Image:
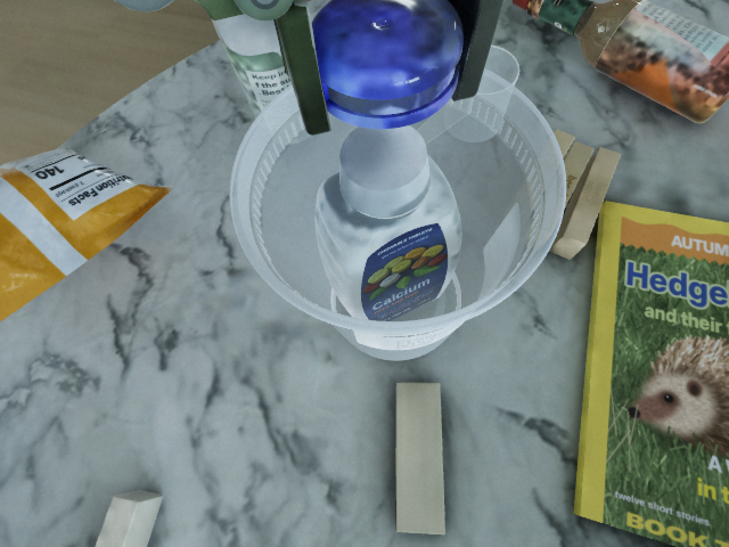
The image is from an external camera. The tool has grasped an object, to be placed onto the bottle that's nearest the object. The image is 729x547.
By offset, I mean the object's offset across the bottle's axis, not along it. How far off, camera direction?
2.1 mm too far from the camera.
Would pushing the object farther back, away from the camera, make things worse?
Yes
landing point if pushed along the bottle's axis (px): x=387, y=148
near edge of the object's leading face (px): x=387, y=129
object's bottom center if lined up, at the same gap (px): x=379, y=83
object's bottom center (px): x=385, y=77
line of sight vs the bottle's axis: 39°
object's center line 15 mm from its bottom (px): x=383, y=23
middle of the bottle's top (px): x=382, y=153
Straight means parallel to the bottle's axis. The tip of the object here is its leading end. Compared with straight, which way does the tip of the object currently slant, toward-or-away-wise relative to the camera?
Toward the camera
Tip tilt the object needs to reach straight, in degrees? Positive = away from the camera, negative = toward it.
+4°
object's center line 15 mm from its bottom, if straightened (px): x=383, y=26
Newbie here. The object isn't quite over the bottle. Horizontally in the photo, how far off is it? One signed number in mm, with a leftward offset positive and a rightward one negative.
-1.8 mm
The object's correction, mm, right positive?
-1.8 mm
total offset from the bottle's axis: 0.28 cm
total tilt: 4°
